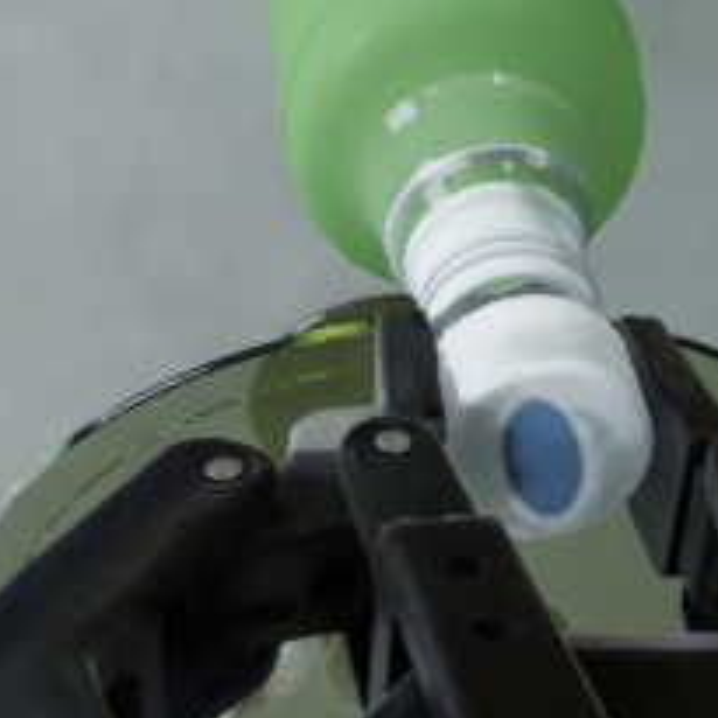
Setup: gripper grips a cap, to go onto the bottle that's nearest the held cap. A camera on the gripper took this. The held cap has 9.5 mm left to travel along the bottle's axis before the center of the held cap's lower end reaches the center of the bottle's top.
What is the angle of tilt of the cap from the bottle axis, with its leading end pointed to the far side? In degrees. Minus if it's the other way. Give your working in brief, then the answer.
Leading end at [525, 385]
10 mm back along its center line: [535, 428]
If it were straight, that would be at [538, 436]
The difference has a component of 8.4 px to the near side
At about 4.8 px/mm, that's 8.4 / 4.8 = 1.8 mm
Its tail end leans asin(1.8 / 10) = 10° that way, so its leading end points to the far side
Final answer: 10
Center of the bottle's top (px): [514, 339]
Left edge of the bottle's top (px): [429, 361]
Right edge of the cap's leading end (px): [628, 359]
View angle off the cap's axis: 37°
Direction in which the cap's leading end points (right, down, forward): [-0.04, -0.62, 0.78]
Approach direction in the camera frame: [-0.09, -0.74, 0.67]
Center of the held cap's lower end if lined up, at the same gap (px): [525, 384]
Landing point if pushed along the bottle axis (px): [513, 340]
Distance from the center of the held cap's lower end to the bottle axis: 0.2 mm
